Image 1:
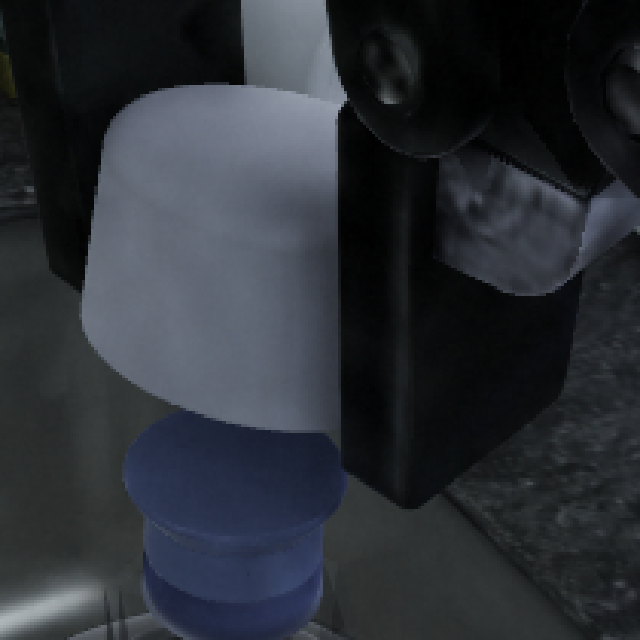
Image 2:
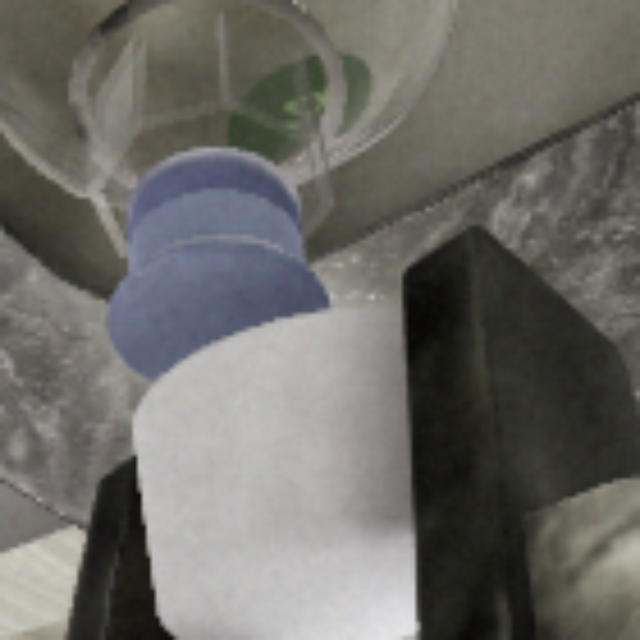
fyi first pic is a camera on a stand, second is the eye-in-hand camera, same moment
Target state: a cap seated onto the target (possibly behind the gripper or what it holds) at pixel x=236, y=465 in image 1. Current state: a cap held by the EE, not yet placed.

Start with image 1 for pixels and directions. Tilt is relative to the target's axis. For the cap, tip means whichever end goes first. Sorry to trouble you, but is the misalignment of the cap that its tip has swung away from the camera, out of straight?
No

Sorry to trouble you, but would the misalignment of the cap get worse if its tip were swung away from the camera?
No

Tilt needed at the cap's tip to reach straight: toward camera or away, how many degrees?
Away, 4°

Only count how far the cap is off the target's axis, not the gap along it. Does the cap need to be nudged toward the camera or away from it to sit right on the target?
Toward it

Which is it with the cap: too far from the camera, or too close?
Too far from the camera, 7.8 mm.

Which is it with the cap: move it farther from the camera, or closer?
Move it closer to the camera, 7.8 mm.

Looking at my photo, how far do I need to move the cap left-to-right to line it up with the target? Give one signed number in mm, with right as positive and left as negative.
-1.4 mm

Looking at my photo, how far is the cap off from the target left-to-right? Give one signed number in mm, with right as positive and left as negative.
+1.4 mm

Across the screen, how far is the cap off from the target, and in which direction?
1.4 mm to the right

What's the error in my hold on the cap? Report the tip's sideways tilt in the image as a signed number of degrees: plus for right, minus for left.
-7°
